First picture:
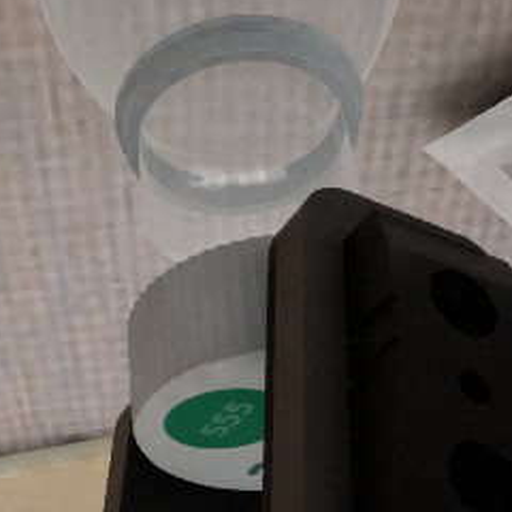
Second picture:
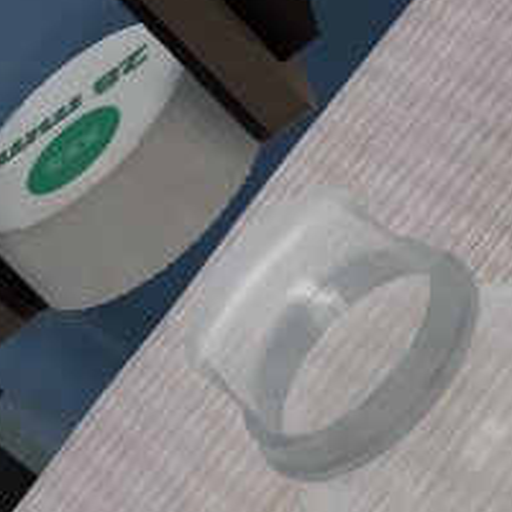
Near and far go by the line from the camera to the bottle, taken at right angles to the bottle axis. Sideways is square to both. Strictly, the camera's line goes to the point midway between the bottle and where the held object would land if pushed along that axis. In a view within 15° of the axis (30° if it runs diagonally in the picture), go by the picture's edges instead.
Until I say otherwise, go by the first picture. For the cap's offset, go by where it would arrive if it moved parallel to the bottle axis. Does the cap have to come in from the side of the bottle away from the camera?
No
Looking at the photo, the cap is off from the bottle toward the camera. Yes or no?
Yes
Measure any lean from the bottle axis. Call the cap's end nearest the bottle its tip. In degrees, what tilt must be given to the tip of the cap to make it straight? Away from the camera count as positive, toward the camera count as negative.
+4°
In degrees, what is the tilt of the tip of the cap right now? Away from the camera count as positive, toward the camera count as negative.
-4°
